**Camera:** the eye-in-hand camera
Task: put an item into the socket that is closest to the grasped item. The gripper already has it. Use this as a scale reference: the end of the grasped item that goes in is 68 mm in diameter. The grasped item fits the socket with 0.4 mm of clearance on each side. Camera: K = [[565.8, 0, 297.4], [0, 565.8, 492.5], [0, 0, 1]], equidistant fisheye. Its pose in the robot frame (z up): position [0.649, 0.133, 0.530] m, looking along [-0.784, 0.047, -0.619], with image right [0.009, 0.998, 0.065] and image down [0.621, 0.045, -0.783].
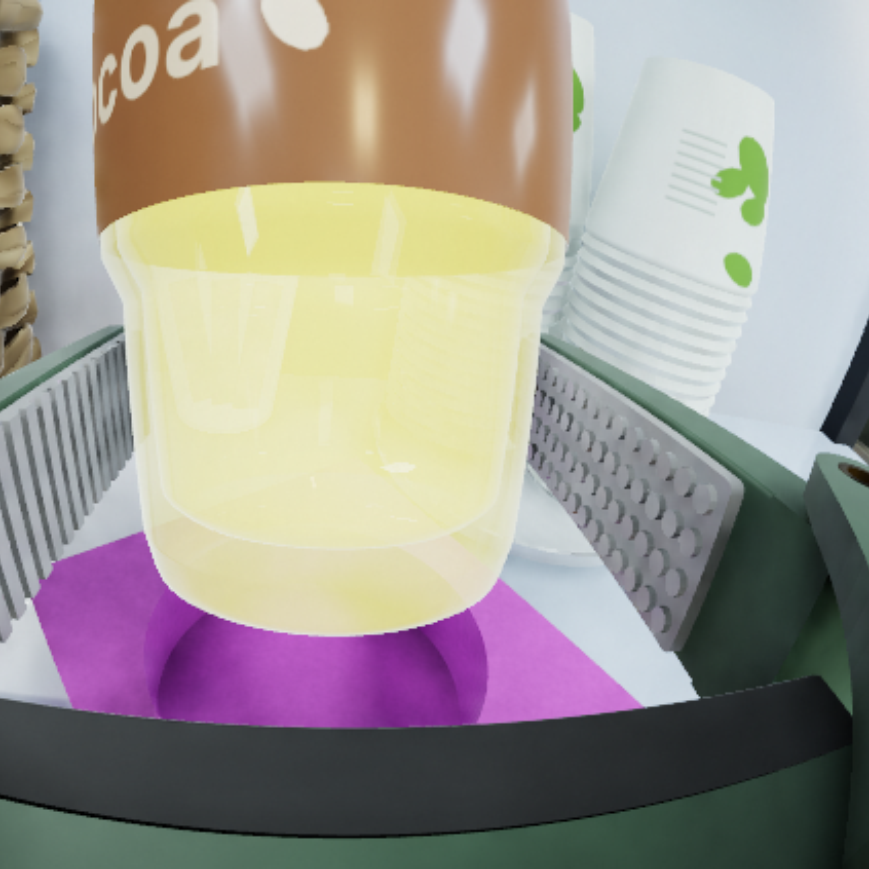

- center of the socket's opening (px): x=319, y=642
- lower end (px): x=327, y=565
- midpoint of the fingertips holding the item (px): x=329, y=370
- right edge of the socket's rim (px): x=487, y=663
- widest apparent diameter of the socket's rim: 345 px
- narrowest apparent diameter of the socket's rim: 278 px
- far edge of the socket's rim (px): x=336, y=528
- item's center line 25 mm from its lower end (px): x=330, y=433
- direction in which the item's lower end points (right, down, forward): [-0.01, 0.97, 0.25]
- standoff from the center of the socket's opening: 14 mm
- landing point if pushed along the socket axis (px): x=320, y=612
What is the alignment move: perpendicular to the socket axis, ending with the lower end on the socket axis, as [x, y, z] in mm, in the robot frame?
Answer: [7.8, -0.5, 0.0]
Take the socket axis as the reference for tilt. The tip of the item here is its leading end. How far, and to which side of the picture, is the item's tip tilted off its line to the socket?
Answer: 6° to the right
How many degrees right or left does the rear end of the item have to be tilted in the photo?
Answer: 6° right.
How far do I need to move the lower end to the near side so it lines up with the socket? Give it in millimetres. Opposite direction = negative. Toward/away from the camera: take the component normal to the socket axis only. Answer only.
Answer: 8
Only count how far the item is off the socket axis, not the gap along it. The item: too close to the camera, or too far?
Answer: Too far
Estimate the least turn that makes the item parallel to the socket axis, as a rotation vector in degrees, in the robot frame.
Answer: [-3, 24, 0]
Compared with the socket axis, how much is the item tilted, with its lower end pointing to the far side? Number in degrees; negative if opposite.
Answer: -23
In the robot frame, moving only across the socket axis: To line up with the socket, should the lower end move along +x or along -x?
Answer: +x
